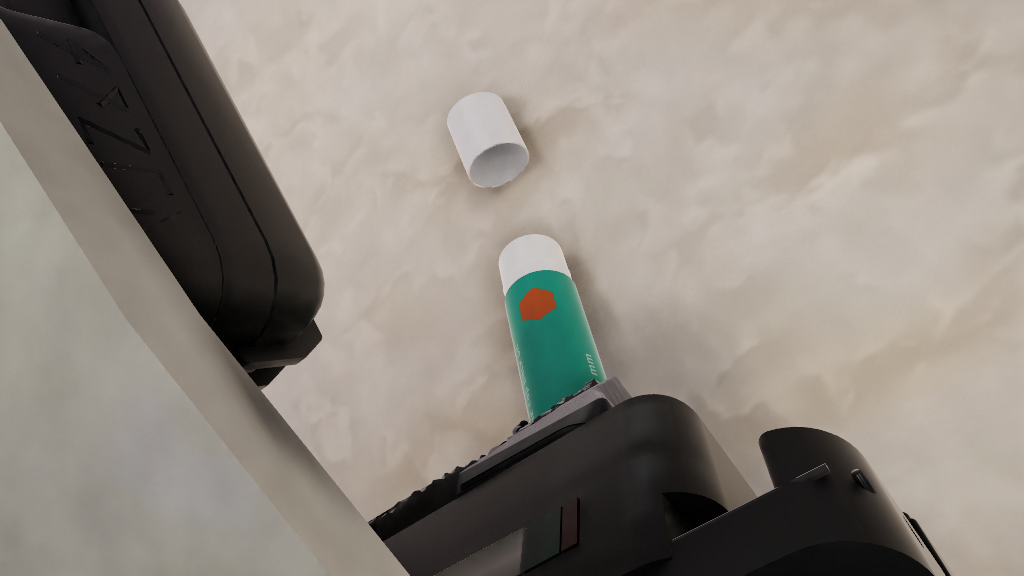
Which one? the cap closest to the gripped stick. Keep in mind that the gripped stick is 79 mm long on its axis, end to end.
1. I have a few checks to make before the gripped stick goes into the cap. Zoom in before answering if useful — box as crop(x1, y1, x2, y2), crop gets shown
crop(280, 0, 690, 410)
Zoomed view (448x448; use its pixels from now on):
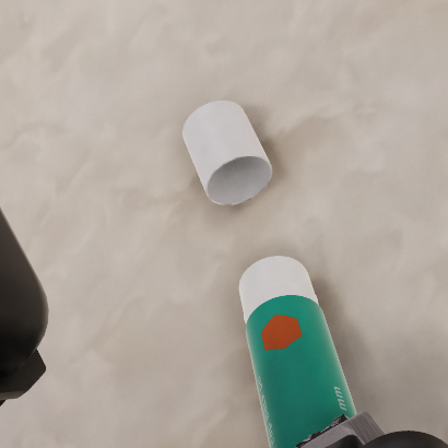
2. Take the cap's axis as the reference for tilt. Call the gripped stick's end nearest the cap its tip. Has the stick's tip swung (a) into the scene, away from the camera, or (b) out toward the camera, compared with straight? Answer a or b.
a
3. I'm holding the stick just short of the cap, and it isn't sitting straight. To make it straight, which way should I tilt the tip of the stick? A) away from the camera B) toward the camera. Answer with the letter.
B
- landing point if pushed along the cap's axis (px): (229, 183)
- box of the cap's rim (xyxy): [207, 156, 270, 203]
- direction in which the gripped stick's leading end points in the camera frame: [-0.15, -0.66, 0.74]
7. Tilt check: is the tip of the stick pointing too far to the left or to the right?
right
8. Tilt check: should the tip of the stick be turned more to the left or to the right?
left
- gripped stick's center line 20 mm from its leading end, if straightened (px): (303, 349)
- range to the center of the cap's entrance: 21.5 cm
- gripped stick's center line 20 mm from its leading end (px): (288, 337)
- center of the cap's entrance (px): (239, 180)
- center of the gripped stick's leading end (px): (273, 283)
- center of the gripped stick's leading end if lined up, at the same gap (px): (284, 280)
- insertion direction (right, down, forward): [-0.34, -0.81, 0.48]
